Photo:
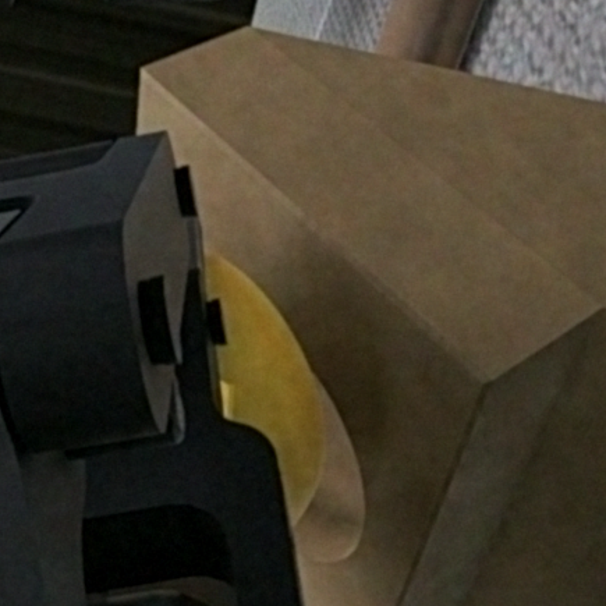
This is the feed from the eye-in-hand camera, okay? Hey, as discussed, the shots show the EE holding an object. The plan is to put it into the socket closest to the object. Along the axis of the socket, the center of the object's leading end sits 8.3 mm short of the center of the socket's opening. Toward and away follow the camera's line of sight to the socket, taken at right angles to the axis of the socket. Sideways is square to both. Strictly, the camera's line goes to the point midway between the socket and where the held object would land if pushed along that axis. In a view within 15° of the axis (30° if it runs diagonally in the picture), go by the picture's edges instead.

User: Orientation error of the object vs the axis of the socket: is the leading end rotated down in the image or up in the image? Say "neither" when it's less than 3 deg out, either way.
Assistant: neither
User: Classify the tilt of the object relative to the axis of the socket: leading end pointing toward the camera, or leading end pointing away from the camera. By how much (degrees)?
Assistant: Toward, 0.7 deg
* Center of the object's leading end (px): [245, 362]
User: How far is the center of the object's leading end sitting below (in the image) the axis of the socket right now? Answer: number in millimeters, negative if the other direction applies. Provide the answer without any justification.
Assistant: -9.7
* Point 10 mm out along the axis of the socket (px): [211, 457]
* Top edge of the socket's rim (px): [186, 300]
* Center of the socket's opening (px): [260, 428]
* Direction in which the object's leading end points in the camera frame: [0.79, -0.38, 0.48]
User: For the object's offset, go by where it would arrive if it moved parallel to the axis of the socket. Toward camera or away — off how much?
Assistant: 22.7 mm toward the camera.
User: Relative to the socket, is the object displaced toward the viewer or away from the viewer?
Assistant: Toward the viewer
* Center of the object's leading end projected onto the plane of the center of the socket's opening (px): [289, 338]
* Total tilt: 0.8 deg
